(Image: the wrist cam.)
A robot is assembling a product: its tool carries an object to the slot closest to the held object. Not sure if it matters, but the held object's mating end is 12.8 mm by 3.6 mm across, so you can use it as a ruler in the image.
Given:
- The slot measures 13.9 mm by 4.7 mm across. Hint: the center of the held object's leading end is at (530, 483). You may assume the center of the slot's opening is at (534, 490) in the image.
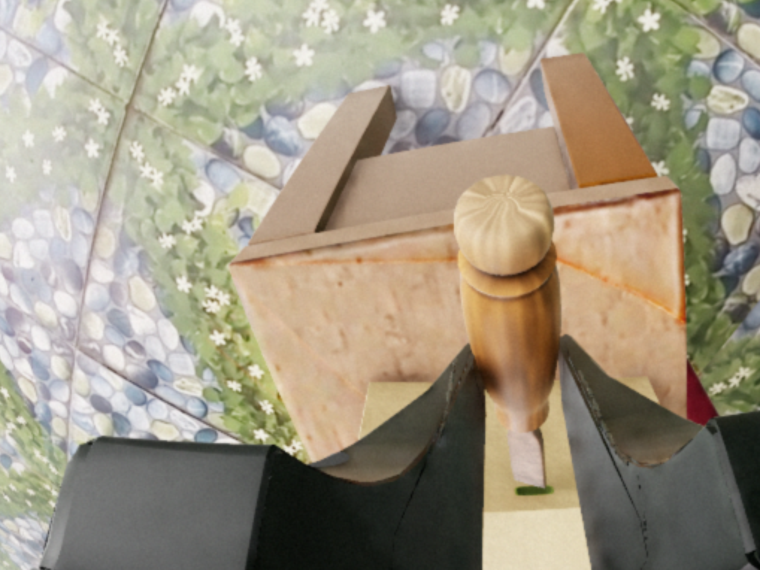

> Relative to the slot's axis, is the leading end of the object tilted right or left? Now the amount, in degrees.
right, 3°

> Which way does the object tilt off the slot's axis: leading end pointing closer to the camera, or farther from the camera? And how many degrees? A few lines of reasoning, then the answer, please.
If it were straight, the object would be seen about 44° from end-on
It's seen about 18° from end-on
Its back end leans 44 - 18 = 26° closer to the camera, so its leading end points farther from the camera
Final answer: farther, 26°

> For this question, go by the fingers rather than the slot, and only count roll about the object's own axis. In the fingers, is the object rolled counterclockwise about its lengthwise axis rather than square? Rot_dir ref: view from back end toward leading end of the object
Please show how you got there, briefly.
Across its leading end, its midline runs from (514, 479) to (545, 488)
Square in the fingers, that would run from (514, 484) to (546, 482)
So it's rolled about 21° clockwise
Final answer: no

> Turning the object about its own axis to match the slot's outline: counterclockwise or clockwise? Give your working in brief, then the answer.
Across its leading end, its midline runs from (514, 479) to (545, 488)
Matched to the slot, that would run from (514, 485) to (546, 482)
So it's rolled about 24° clockwise
Final answer: counterclockwise
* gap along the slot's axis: 4.4 mm
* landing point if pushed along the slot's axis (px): (529, 491)
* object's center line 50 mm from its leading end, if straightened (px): (536, 385)
